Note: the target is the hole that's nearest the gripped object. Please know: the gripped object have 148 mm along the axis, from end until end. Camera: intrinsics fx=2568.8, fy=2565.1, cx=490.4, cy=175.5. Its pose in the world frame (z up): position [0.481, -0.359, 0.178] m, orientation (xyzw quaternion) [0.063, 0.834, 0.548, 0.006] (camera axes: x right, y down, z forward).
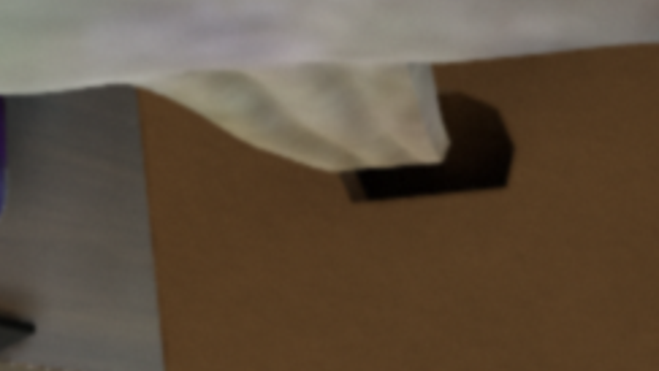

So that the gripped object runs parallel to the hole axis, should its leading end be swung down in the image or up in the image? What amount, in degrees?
1.8 deg up

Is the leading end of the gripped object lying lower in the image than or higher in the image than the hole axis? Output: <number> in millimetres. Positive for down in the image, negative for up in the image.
0.5

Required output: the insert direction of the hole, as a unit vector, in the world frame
[0.00, 0.92, -0.39]

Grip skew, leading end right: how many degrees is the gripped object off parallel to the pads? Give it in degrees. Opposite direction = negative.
5.2

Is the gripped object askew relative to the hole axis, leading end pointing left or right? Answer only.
left

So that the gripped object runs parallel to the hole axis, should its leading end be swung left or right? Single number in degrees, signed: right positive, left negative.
3.0

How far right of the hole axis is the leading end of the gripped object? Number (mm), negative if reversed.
-1.6

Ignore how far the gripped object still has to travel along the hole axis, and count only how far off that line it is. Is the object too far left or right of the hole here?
left
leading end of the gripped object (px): (386, 146)
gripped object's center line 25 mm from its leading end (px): (362, 129)
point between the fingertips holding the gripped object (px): (192, 102)
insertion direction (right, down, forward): [0.08, 0.01, 1.00]
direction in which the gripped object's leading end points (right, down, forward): [0.03, 0.04, 1.00]
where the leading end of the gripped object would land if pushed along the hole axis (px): (404, 148)
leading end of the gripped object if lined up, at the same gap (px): (407, 139)
